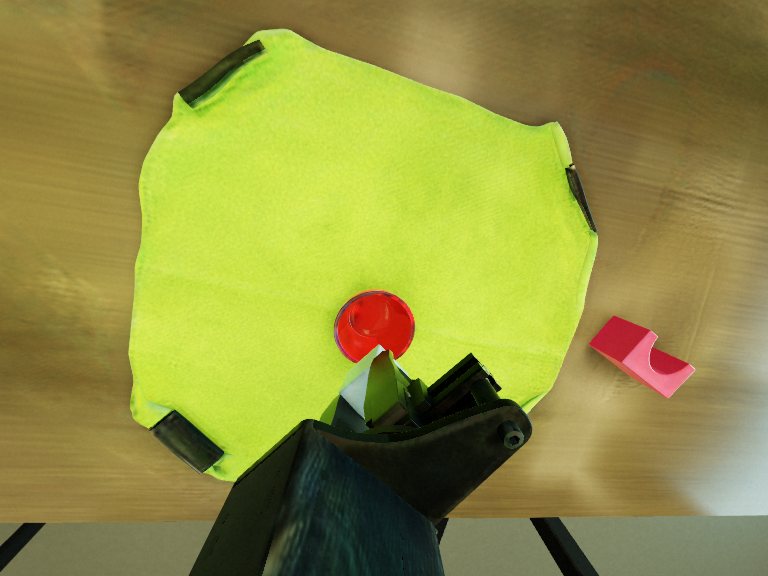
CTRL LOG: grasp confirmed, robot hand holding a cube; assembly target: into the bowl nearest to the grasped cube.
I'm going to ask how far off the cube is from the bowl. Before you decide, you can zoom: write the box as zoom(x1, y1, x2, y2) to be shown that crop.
zoom(290, 260, 470, 440)
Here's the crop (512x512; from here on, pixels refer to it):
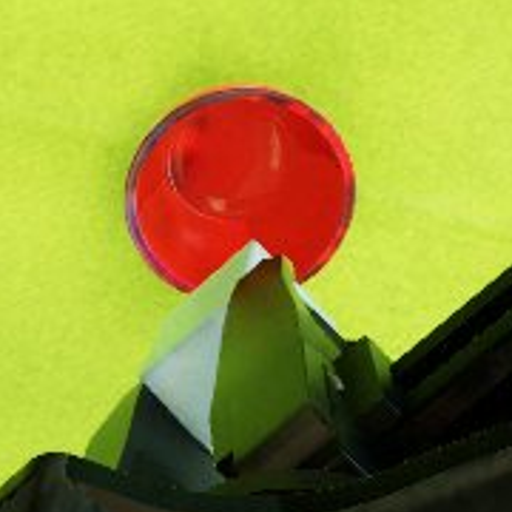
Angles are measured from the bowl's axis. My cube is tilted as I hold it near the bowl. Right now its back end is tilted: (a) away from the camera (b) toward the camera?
b
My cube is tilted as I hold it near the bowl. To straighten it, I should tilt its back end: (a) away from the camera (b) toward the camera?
a
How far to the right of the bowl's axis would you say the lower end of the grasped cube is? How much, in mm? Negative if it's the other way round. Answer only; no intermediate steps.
-4.0
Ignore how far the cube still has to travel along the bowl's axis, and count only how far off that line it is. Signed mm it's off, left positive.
4.0 mm
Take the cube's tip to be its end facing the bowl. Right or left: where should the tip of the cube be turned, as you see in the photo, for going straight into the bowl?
left
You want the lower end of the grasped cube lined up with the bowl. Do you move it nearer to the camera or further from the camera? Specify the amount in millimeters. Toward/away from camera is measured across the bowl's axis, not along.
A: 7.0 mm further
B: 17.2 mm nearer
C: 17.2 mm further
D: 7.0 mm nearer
B
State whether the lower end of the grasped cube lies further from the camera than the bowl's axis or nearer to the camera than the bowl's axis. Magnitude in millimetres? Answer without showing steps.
17.2 mm further
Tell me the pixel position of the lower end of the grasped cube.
(249, 321)
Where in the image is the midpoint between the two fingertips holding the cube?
(230, 364)
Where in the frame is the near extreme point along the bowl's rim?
(220, 102)
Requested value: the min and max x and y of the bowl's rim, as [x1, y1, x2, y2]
[136, 100, 345, 294]
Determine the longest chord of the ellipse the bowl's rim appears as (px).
211
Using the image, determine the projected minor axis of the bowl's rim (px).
192
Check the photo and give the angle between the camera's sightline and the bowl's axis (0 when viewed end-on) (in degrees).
25
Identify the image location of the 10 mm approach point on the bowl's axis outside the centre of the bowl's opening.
(248, 222)
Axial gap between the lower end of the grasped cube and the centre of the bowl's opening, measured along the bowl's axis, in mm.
15.9 mm
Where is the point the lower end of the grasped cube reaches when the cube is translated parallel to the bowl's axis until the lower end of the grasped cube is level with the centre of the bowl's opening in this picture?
(240, 279)
